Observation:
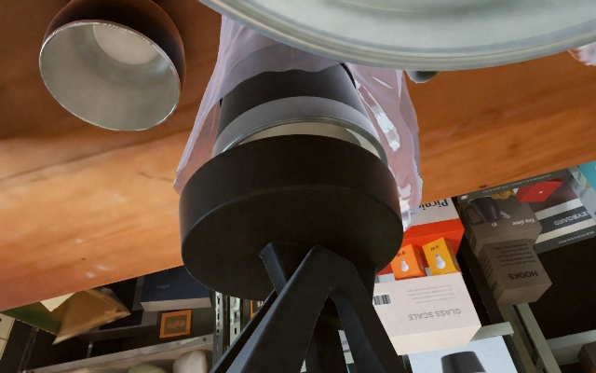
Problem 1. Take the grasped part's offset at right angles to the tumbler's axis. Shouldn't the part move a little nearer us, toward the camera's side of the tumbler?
No

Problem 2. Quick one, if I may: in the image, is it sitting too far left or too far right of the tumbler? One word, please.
left

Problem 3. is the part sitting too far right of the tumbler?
no
